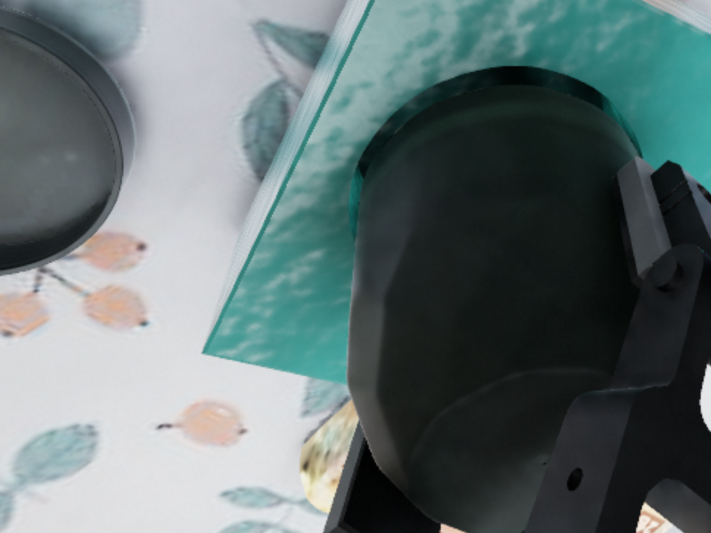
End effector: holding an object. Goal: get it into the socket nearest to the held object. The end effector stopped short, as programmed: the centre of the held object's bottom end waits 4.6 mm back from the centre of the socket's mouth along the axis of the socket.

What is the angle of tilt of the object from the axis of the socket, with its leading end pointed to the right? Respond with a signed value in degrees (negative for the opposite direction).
5.0
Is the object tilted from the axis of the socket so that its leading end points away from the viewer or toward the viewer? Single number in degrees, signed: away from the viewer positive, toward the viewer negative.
-2.3
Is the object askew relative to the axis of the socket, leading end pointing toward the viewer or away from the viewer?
Toward
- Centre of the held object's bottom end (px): (506, 212)
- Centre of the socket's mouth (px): (503, 203)
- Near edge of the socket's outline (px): (465, 72)
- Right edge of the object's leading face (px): (646, 177)
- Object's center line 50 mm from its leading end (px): (531, 374)
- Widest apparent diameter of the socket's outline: 301 px
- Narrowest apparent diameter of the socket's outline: 247 px
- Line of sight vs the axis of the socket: 36.1 degrees
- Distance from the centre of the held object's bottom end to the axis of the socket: 0.4 mm
